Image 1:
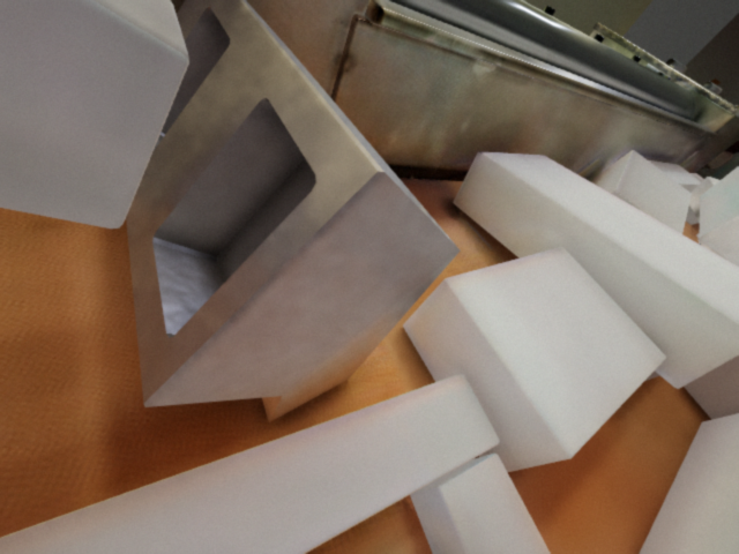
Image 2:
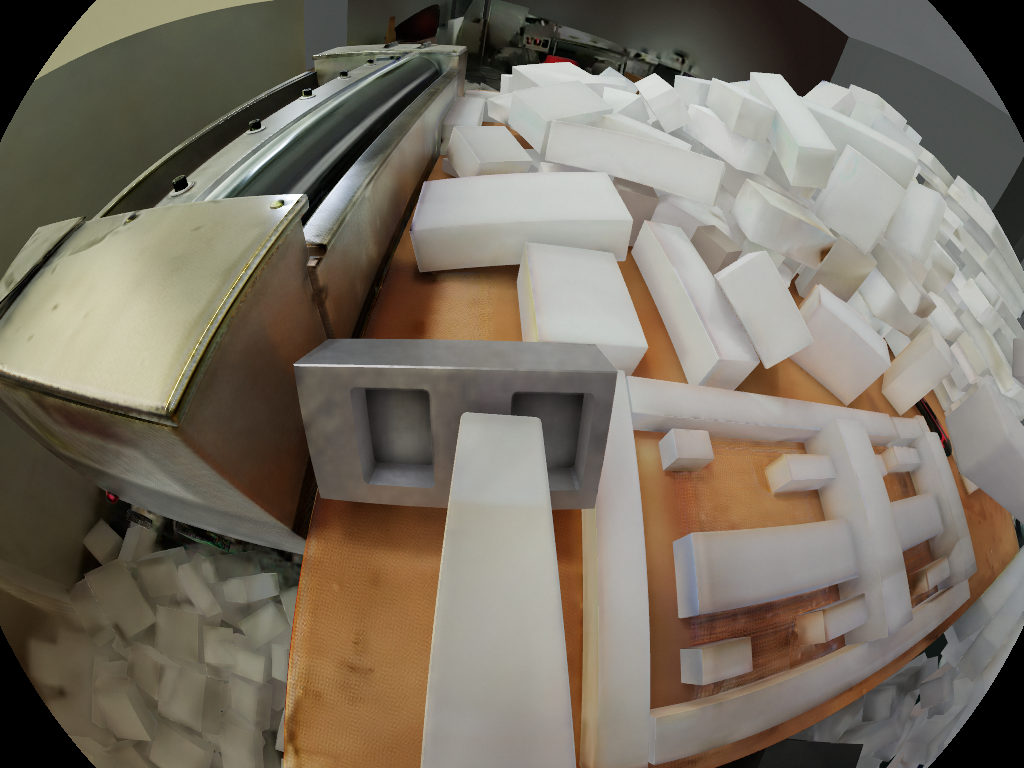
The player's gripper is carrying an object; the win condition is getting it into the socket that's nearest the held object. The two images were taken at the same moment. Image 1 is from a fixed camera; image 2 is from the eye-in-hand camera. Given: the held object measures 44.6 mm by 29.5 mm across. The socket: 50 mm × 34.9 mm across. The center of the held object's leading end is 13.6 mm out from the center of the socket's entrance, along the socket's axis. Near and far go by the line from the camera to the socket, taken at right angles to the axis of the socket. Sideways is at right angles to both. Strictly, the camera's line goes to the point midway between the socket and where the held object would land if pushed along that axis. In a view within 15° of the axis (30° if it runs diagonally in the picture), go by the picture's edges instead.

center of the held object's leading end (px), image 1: (147, 121)
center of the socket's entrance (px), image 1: (217, 215)
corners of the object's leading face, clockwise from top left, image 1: (175, 1), (194, 58), (121, 233), (119, 160)
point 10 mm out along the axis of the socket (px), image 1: (172, 195)
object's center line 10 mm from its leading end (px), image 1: (90, 97)
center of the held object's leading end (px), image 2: (497, 457)
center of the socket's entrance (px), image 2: (549, 445)
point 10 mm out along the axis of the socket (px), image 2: (552, 457)
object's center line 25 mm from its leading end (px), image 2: (496, 504)
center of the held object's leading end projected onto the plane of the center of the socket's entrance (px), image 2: (497, 440)
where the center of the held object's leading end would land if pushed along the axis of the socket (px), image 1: (204, 154)

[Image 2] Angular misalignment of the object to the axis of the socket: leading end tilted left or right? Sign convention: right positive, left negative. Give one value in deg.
+2

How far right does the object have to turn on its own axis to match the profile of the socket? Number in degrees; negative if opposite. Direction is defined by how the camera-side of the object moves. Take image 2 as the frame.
-3

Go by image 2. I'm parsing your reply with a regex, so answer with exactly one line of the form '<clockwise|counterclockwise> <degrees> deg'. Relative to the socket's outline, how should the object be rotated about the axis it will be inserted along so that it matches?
counterclockwise 3 deg

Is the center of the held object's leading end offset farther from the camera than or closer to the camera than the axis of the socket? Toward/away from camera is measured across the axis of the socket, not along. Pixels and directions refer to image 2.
closer

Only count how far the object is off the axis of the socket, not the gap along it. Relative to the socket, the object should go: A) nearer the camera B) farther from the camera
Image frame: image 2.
B

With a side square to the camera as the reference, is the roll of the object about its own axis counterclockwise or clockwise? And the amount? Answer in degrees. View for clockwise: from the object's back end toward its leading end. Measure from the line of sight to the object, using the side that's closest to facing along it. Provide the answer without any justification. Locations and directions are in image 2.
3 degrees clockwise

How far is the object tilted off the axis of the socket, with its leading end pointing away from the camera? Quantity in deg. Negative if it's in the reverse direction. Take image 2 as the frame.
-10

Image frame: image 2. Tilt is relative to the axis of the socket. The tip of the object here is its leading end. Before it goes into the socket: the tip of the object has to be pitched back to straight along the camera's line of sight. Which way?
Away from the lens

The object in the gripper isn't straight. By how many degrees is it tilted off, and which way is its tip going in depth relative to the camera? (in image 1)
5°, tip toward the camera

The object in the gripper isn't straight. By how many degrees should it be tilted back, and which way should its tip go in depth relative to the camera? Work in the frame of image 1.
5°, tip away from the camera
